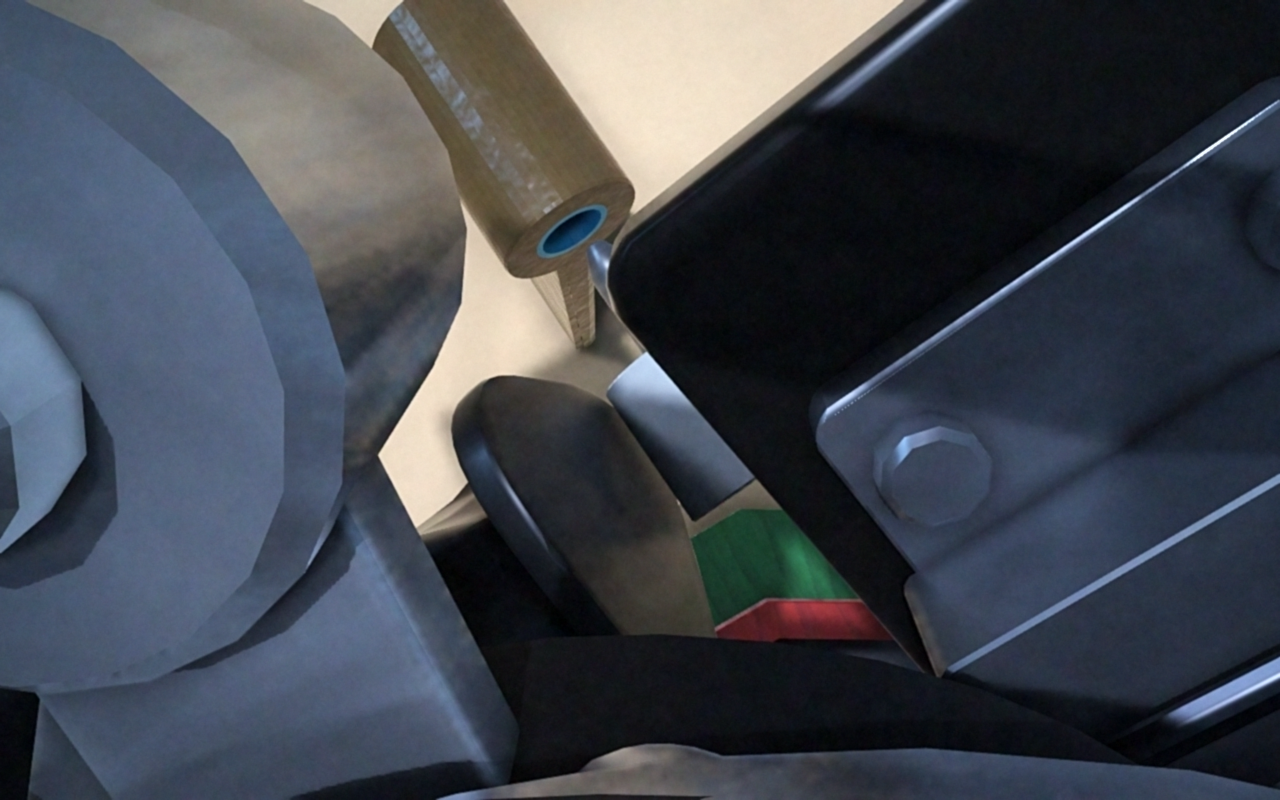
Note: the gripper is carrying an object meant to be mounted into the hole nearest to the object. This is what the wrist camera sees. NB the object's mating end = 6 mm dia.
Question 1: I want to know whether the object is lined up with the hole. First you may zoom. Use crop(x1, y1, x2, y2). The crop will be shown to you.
crop(490, 140, 670, 320)
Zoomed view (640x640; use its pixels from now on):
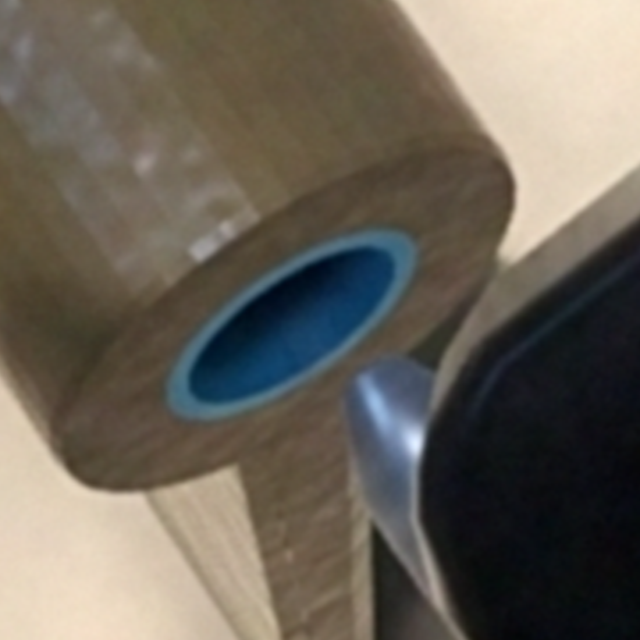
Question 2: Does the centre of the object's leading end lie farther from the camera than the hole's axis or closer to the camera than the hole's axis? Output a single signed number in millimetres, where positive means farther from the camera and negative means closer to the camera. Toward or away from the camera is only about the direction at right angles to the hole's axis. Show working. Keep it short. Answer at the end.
Leading end at (369, 373), hole at (292, 326)
Gap along the axis ≈ 6.2 mm
Pushed straight in, it lands at (281, 244)
Its miss has a component of 74.3 px closer to the camera
Scale that way ≈ 9.85 px/mm
Offset = 74.3 / 9.85 = 7.5 mm
So: -7.5
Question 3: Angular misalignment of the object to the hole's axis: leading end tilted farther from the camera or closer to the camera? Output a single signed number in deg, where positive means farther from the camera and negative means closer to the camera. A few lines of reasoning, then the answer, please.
Leading end at (369, 373)
10 mm back along its center line: (520, 588)
If it were straight, that would be at (515, 587)
The difference has a component of 5.0 px farther from the camera
At about 7.55 px/mm, that's 5.0 / 7.55 = 0.7 mm
Its rear end leans asin(0.7 / 10) = 4° that way, so its leading end points closer to the camera
So: -4
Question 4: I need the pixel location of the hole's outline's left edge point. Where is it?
(191, 396)
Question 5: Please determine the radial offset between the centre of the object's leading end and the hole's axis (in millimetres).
7.7
